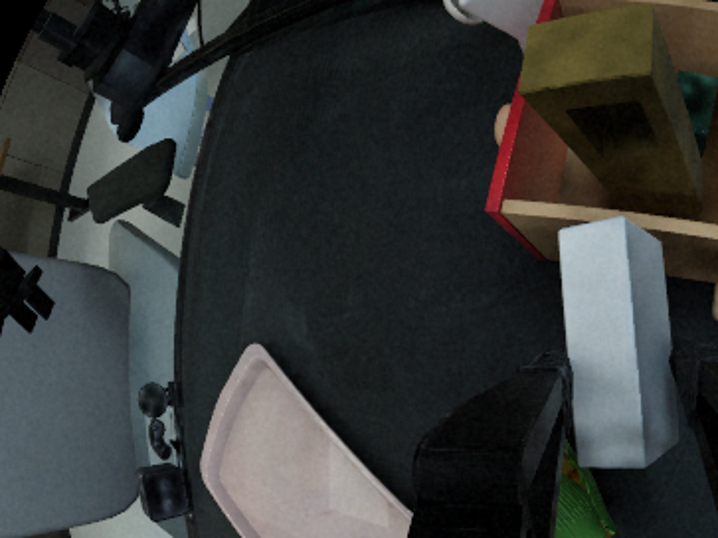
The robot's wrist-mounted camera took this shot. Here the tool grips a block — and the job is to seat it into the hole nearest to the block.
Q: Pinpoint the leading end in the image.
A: [613, 234]
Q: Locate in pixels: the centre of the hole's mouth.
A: [618, 133]
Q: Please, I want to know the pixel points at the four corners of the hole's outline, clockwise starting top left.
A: [564, 110], [639, 100], [664, 154], [602, 158]
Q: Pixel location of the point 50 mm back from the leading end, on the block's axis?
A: [627, 390]
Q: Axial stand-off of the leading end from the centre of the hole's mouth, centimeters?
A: 3.75 cm
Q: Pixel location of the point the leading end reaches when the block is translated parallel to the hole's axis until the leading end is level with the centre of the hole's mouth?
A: [618, 132]
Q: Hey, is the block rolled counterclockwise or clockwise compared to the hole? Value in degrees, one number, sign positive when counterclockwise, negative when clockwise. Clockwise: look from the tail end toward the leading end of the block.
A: 6
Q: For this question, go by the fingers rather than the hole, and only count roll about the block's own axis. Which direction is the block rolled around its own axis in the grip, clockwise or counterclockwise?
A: counterclockwise
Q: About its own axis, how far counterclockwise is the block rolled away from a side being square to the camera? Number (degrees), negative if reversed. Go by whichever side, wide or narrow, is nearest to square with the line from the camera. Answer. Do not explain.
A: 22
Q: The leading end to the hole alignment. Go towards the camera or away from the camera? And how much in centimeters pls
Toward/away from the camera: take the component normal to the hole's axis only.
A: away, 0.06 cm
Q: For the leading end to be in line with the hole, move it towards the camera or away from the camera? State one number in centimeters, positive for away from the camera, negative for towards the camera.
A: 0.06
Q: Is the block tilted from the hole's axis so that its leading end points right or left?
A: left
